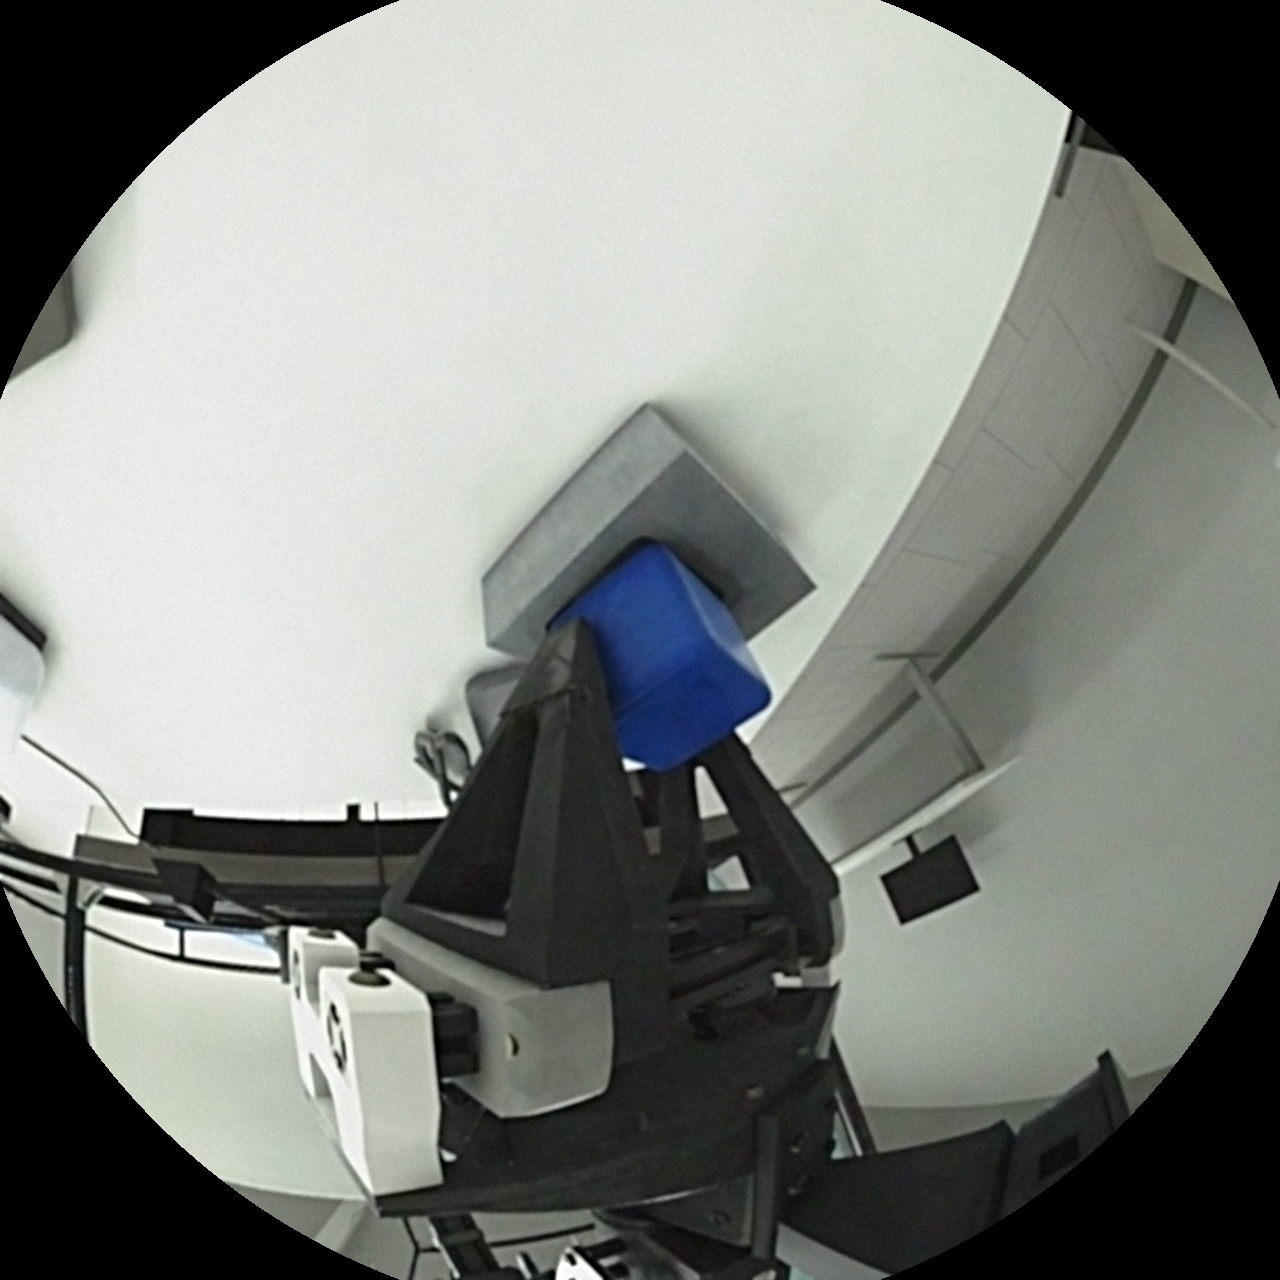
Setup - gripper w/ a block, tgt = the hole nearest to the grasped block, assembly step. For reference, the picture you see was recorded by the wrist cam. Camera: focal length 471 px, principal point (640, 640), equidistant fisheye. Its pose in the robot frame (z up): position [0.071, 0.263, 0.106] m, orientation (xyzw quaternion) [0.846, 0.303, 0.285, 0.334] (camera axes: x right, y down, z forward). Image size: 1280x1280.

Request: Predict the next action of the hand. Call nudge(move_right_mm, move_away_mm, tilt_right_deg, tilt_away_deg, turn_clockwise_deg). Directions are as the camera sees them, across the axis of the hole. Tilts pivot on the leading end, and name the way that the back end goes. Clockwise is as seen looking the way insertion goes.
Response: nudge(0.1, 0.3, 0, 1, -6)
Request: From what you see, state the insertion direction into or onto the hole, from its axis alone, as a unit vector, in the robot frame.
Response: [0.00, 0.00, -1.00]
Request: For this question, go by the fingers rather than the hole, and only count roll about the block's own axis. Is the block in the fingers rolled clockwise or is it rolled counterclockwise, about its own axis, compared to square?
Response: Clockwise
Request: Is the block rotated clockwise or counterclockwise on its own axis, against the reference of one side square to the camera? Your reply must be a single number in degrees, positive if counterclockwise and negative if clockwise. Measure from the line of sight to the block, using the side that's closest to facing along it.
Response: 23
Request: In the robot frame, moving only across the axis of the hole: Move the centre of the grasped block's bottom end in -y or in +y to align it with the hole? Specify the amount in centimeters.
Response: 0.00 cm
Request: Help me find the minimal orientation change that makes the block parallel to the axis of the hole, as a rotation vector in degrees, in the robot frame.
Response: [1, 1, 0]
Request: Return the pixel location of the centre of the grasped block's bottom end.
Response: (638, 613)
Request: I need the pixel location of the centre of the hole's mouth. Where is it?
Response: (638, 612)
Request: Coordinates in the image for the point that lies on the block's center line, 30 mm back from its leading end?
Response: (670, 695)
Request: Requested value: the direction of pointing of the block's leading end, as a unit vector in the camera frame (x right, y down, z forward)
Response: [-0.27, -0.73, 0.63]
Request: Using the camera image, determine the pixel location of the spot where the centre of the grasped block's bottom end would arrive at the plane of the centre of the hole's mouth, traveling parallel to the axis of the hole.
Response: (638, 611)
